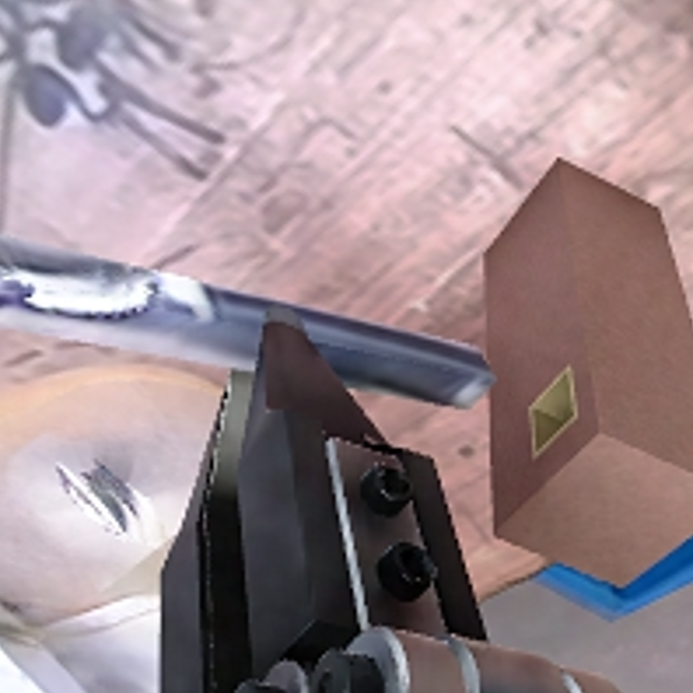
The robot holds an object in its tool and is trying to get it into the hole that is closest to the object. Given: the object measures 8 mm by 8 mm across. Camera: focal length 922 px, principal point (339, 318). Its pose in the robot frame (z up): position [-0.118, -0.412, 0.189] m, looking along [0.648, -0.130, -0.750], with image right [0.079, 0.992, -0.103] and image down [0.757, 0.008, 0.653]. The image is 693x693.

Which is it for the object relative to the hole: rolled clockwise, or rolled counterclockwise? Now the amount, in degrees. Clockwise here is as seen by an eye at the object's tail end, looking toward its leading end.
Can't tell exactly from this view: somewhere between 4° clockwise and 32° counterclockwise. A closer look or another angle would help.

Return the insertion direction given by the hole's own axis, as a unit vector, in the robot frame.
[0.51, 0.86, 0.00]

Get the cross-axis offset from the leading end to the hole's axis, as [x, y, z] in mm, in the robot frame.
[-0.2, 0.1, -0.1]

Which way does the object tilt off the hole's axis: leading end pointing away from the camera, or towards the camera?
Away

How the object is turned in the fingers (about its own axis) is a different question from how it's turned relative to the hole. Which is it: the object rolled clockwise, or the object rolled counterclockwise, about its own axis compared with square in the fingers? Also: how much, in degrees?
Unclear from this view: somewhere between 10° clockwise and 26° counterclockwise. I'd look again from closer, or from another side.

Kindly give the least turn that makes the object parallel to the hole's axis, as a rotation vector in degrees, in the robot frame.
[20, -12, 8]

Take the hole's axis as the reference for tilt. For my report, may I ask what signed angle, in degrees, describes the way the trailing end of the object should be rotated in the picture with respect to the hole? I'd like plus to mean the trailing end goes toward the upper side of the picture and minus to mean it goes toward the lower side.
+9°

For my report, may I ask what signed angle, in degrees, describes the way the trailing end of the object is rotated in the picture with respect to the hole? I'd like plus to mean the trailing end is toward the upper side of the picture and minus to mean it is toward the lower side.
-9°

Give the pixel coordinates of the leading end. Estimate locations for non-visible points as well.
(473, 378)

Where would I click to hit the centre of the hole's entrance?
(552, 411)

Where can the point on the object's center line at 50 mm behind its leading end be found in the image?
(227, 327)

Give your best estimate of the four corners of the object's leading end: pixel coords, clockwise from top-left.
(477, 346), (497, 379), (469, 410), (451, 377)

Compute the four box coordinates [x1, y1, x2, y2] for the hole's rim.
[532, 370, 573, 452]

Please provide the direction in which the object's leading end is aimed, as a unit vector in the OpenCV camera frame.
[0.79, 0.18, 0.58]

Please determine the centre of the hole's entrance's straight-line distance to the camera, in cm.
17.0 cm

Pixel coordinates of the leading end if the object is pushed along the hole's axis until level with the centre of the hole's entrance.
(551, 412)

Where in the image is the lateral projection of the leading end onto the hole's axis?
(474, 377)
